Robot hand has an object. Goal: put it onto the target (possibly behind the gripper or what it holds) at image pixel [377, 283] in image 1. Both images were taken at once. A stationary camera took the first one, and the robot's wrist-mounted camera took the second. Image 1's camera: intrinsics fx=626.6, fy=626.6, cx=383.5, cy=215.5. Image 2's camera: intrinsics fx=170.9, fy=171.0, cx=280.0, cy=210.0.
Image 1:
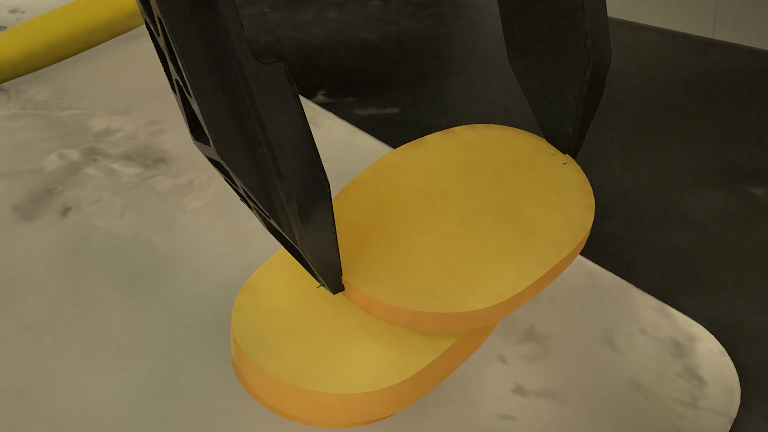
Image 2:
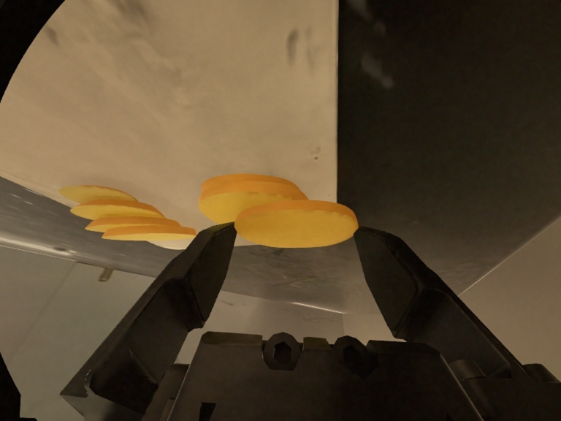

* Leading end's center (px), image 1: (461,224)
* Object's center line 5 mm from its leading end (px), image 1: (464,210)
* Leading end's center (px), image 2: (294,224)
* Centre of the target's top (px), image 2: (255,215)
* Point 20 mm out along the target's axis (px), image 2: (251,245)
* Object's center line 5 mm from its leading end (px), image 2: (295,231)
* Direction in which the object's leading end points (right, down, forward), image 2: [0.03, -0.84, 0.54]
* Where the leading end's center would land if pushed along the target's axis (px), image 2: (294,217)
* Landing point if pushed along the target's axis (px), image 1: (458,238)
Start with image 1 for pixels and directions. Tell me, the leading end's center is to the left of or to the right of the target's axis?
Right
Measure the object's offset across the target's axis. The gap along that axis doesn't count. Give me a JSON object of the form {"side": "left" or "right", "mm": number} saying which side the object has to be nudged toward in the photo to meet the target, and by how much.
{"side": "left", "mm": 19.0}
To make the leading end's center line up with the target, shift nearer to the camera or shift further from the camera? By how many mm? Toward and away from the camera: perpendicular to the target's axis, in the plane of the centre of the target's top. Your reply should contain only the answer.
Nearer, 16.8 mm
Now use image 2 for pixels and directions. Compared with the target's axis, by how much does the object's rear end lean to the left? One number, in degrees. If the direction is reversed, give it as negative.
-1.1
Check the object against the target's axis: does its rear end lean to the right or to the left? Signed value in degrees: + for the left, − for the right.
-1.1
